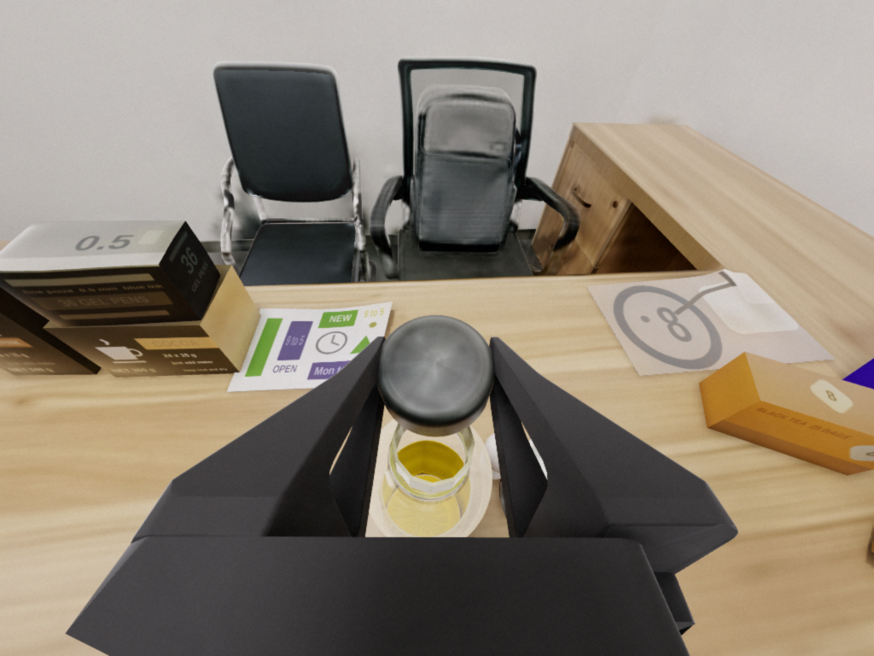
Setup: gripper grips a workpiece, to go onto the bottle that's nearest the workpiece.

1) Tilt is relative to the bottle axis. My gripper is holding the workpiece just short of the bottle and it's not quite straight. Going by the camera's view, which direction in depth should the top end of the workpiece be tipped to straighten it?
Away from the camera

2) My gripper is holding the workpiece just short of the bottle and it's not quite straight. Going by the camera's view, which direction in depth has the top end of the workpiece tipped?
Toward the camera

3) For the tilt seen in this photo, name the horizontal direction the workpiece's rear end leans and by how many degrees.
Left, 3°

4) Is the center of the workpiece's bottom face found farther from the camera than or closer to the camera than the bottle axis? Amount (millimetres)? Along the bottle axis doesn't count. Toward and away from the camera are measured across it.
Farther, 13 mm

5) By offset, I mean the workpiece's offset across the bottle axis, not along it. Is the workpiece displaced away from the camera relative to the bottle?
Yes
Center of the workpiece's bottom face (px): [435, 381]
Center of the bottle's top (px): [433, 440]
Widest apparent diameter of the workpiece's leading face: 109 px
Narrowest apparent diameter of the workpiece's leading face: 102 px
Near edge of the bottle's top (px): [428, 485]
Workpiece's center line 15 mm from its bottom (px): [435, 364]
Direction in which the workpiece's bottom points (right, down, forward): [0.01, 0.52, 0.85]
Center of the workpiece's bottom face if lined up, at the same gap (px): [437, 412]
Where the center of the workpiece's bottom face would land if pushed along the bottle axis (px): [432, 412]
